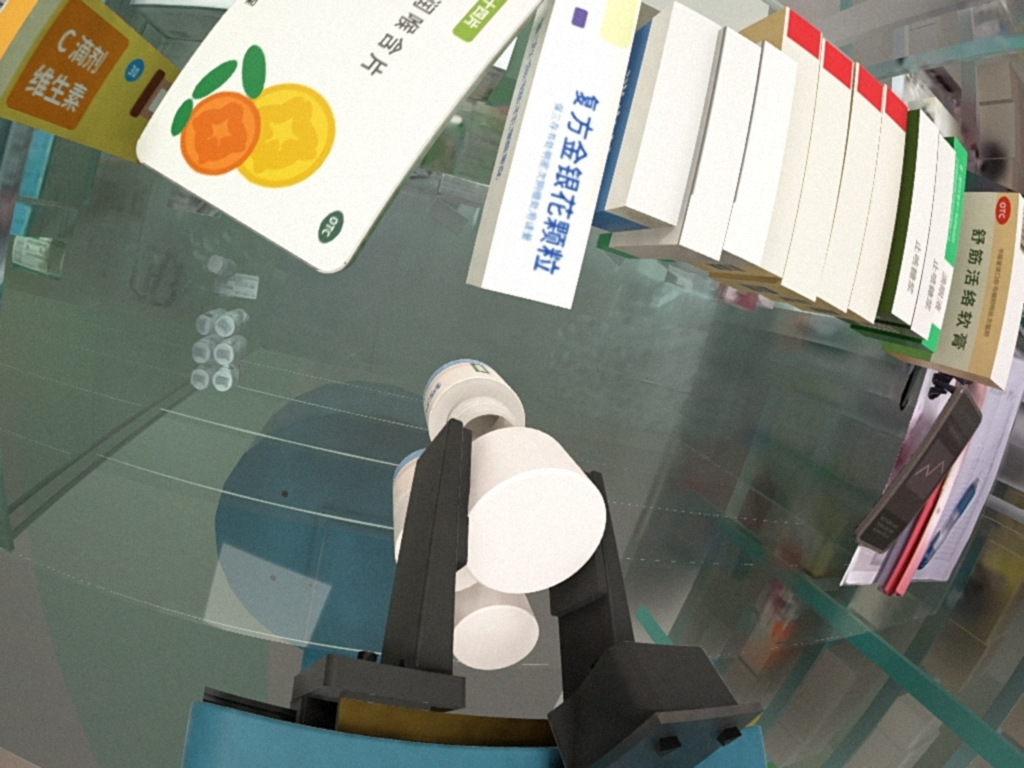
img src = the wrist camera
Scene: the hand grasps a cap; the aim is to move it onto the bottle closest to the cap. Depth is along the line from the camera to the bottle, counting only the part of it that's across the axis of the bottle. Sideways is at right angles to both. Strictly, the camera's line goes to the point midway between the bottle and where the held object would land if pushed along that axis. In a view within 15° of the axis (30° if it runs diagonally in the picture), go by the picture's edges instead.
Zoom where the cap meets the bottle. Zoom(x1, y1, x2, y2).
zoom(350, 340, 580, 570)
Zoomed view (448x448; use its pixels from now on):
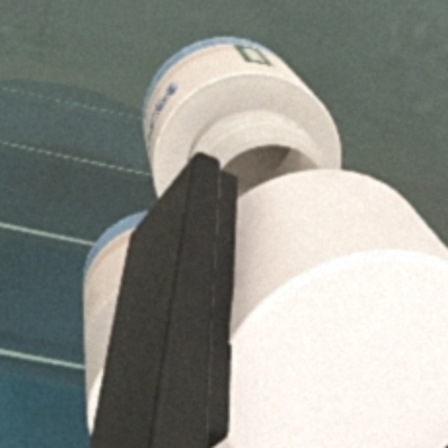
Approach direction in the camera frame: [-0.23, -0.23, 0.95]
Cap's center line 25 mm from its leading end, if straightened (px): [350, 365]
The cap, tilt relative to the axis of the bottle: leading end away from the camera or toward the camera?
Toward
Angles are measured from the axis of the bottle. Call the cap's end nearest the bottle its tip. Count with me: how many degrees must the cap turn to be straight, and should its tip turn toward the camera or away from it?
6 degrees, away from the camera.
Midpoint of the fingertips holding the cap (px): [314, 252]
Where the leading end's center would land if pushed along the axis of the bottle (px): [267, 207]
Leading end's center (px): [309, 287]
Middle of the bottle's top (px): [269, 203]
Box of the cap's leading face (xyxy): [180, 168, 428, 391]
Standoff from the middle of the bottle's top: 35.3 mm
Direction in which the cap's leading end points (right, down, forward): [-0.28, -0.32, 0.90]
